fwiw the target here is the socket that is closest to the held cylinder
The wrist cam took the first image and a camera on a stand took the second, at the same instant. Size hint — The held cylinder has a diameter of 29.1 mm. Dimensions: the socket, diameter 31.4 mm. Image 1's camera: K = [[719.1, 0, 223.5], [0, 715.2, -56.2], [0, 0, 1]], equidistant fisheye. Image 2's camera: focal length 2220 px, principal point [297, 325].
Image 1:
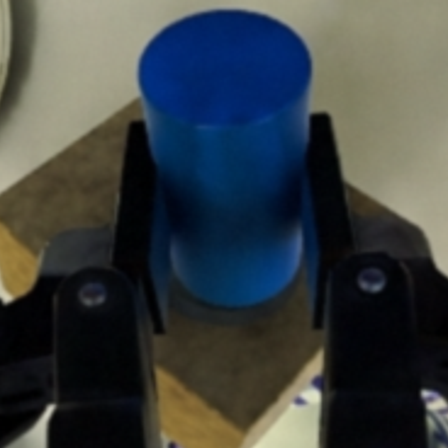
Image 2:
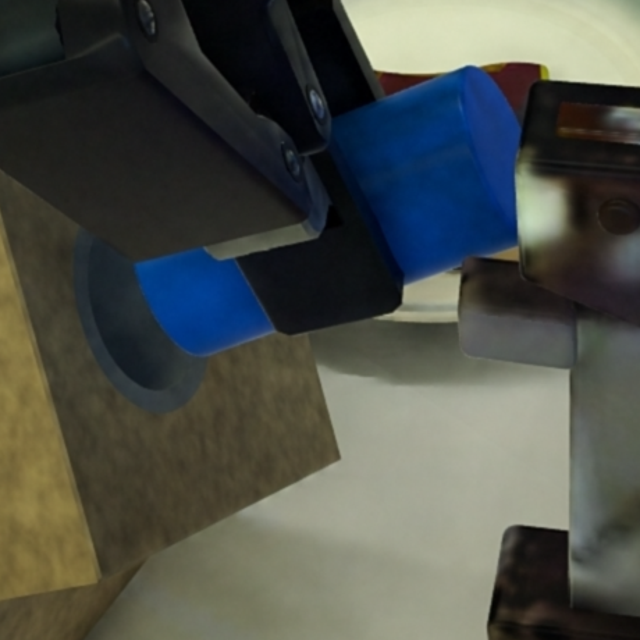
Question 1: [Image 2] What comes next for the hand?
Swing the held cylinder's tail end 5° down in the image and 7° towards the camera, pivoting on its leading end. Shift the held cylinder 2.9 mm down in the image and 4.9 mm away from the camera. Then slide it straight in.
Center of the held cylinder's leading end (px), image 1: [236, 252]
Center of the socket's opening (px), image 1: [223, 254]
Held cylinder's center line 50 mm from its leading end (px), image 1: [225, 103]
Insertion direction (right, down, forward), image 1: [-0.11, 0.82, 0.56]
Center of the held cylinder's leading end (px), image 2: [174, 274]
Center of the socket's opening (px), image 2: [144, 300]
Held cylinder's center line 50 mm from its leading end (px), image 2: [446, 173]
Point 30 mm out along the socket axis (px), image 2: [293, 262]
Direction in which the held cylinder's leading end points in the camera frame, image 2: [-0.87, 0.31, 0.39]
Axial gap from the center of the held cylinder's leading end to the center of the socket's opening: 10.4 mm
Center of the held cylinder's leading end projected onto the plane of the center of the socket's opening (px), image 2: [124, 287]
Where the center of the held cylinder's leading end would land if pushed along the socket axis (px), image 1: [230, 273]

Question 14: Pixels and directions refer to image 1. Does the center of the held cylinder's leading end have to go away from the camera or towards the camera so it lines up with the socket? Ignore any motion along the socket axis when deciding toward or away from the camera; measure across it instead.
Away

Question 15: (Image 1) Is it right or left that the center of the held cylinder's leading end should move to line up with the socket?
Left

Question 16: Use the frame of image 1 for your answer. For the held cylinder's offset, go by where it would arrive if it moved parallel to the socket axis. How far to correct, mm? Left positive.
2.8 mm

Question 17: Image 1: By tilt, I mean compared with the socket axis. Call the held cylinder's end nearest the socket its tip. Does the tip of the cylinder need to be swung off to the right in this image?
No.

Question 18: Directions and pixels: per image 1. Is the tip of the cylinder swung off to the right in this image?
Yes.
